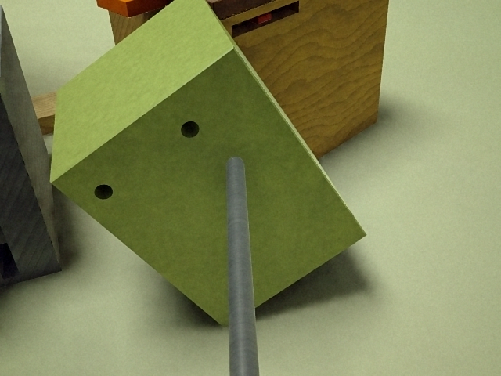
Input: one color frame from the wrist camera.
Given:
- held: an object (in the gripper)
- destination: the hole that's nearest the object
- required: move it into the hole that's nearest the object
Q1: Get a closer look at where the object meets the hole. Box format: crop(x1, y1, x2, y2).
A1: crop(170, 90, 330, 250)
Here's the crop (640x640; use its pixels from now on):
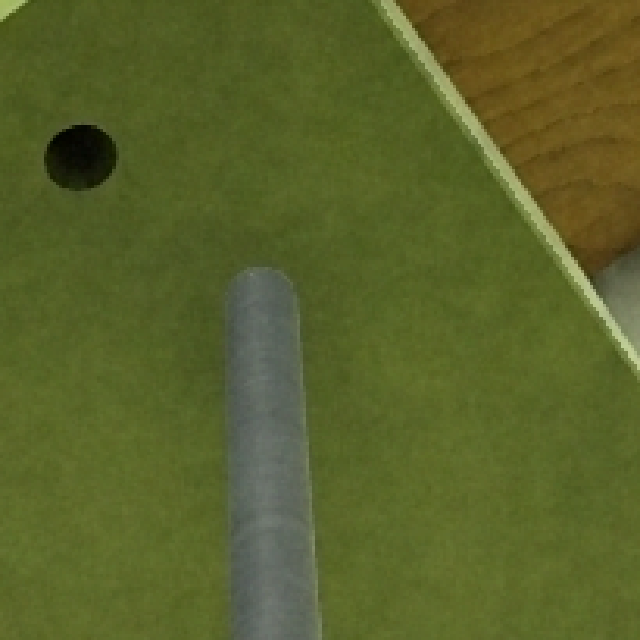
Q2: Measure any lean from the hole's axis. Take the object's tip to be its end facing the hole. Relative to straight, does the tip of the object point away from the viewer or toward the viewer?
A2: away
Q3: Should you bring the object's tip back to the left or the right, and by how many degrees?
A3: The left, 10°
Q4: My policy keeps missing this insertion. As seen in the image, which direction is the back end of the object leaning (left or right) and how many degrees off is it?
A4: Left, 10 degrees
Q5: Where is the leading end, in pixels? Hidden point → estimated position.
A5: (260, 285)
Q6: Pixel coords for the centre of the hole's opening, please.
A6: (80, 158)
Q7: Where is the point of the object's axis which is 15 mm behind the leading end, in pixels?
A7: (266, 417)
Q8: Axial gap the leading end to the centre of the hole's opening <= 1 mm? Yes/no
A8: no
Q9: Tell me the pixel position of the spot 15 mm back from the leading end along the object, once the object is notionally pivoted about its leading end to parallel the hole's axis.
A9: (320, 424)
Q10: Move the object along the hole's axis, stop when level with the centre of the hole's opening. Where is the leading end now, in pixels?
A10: (196, 137)
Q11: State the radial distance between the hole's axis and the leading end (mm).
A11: 8.1
